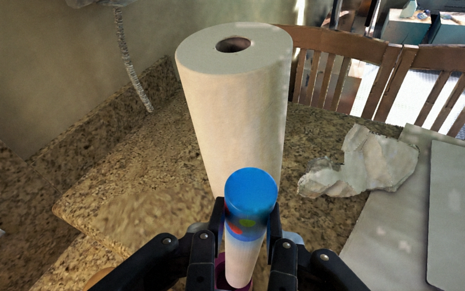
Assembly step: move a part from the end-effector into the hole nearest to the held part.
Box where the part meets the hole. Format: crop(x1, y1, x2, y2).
crop(190, 191, 290, 291)
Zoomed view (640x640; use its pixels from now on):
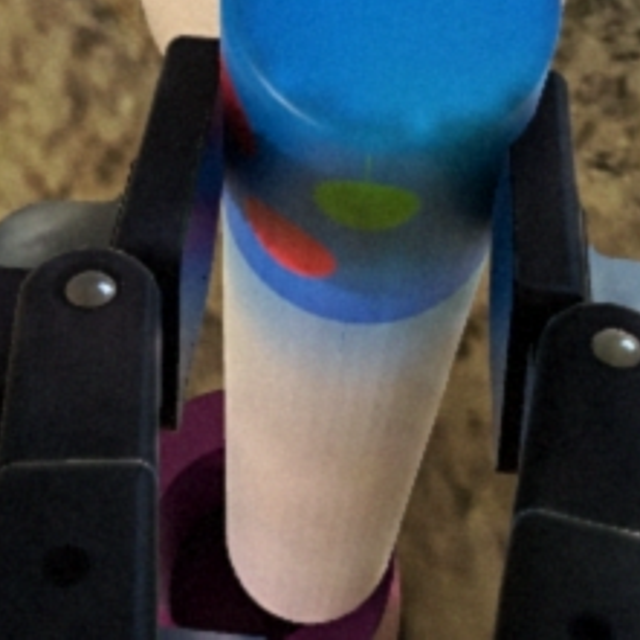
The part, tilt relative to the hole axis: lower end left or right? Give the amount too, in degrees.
4° left
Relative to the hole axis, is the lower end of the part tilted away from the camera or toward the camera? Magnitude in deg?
4° away
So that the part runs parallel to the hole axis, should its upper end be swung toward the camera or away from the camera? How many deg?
4° away
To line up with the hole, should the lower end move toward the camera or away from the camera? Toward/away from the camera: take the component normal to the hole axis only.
away
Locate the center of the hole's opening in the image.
[242, 543]
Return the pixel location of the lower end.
[309, 529]
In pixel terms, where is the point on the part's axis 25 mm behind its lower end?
[312, 498]
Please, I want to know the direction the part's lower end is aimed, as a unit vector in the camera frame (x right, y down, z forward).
[0.00, 0.65, 0.76]
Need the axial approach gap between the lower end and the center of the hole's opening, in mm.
8.2
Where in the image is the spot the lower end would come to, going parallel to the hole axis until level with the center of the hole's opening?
[311, 541]
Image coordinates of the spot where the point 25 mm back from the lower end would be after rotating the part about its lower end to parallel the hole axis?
[300, 491]
